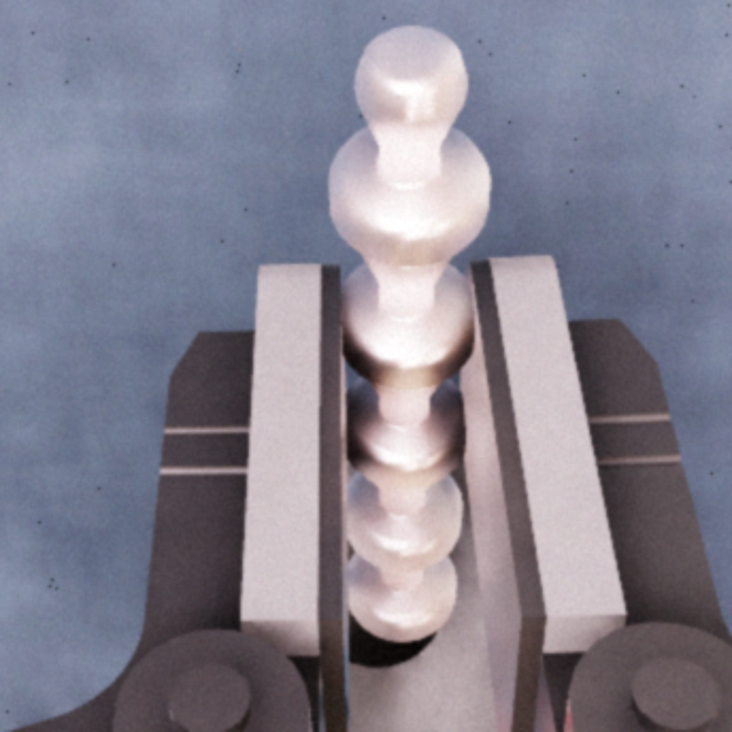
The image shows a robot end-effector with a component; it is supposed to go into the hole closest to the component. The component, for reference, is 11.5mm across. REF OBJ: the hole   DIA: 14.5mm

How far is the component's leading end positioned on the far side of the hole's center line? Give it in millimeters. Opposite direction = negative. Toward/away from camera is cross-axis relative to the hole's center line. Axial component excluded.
-0.4
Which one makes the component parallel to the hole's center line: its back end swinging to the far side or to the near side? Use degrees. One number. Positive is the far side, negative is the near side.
-8.0
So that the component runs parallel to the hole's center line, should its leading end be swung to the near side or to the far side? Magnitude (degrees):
8.0° to the far side
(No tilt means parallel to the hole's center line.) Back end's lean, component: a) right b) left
a
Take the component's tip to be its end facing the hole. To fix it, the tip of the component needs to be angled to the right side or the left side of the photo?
It needs to be angled to the right side.
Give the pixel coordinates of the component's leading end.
(400, 594)
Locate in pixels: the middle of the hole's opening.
(376, 600)
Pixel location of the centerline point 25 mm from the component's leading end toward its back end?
(402, 474)
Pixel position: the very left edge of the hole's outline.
(309, 610)
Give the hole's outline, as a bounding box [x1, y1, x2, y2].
[309, 537, 443, 667]
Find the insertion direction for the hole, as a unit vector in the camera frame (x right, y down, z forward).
[0.14, 0.47, 0.87]
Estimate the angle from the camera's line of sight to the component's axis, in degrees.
26.0
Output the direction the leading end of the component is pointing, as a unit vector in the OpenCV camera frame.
[0.08, 0.59, 0.80]
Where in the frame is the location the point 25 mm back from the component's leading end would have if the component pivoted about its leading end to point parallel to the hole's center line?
(389, 511)
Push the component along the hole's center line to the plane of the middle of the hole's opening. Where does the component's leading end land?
(401, 601)
